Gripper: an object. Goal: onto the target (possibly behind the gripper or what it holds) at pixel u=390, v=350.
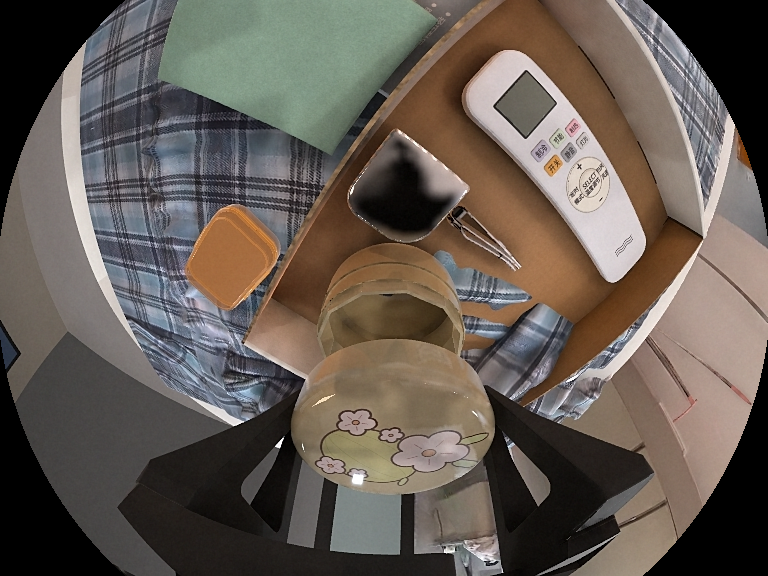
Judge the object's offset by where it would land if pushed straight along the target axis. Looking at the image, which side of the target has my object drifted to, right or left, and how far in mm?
Right, 1.9 mm

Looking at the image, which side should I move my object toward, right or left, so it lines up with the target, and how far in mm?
Left, 1.9 mm

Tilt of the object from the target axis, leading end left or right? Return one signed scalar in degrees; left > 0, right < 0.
1.2

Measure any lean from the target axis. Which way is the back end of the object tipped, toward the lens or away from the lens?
Toward the lens

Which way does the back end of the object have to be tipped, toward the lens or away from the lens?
Away from the lens

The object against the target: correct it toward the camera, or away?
toward the camera

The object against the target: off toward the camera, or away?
away
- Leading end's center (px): (392, 417)
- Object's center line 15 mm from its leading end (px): (393, 446)
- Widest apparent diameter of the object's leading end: 184 px
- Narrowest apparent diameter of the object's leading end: 126 px
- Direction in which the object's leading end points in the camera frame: [0.02, -0.35, 0.94]
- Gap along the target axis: 32.2 mm
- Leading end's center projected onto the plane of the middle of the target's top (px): (394, 358)
